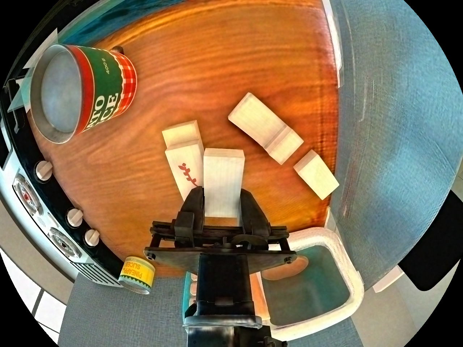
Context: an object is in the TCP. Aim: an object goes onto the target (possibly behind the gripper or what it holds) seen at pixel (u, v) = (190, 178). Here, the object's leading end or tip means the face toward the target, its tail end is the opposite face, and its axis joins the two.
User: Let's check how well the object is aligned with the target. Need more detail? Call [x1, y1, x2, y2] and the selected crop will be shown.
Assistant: [130, 90, 310, 270]
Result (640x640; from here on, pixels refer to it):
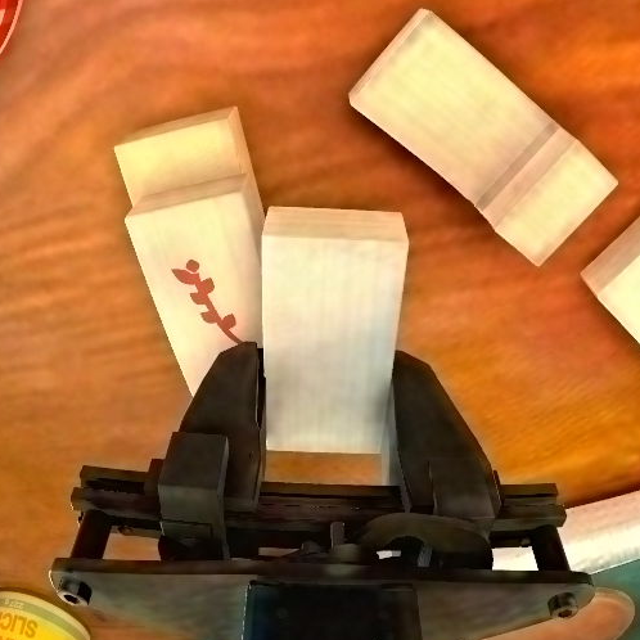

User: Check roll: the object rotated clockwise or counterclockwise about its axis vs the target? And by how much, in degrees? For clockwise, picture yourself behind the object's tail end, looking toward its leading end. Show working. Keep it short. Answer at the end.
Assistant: Across its leading end, its midline runs from [268, 320] to [388, 325]
Matched to the target, that would run from [270, 332] to [388, 313]
So it's rolled about 14° clockwise
=> Clockwise, 14°

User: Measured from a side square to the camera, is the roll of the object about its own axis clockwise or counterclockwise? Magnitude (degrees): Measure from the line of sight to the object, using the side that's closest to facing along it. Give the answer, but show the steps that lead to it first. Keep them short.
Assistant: Across its leading end, its midline runs from [268, 320] to [388, 325]
Square to the camera, that would run from [269, 322] to [388, 323]
So it's rolled about 2° clockwise
=> Clockwise, 2°

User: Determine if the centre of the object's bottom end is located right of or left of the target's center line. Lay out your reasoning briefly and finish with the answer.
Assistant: Leading end at [328, 323], target at [216, 316]
Gap along the axis ≈ 2.4 mm
Pushed straight on, it lands at [328, 318]
Its miss has a component of 111.4 px right
Scale that way ≈ 4.05 px/mm
Offset = 111.4 / 4.05 = 27.5 mm
=> Right

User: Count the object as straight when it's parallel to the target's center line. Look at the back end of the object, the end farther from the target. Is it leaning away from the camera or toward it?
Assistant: Away

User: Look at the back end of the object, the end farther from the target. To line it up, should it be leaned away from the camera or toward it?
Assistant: Toward it
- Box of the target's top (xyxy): [121, 190, 303, 416]
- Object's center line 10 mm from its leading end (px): [328, 348]
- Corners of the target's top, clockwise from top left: [121, 217], [243, 190], [303, 400], [199, 416]
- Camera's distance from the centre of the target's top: 15.0 cm
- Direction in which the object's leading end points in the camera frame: [-0.04, -0.53, 0.85]
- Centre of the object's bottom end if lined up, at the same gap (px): [215, 321]
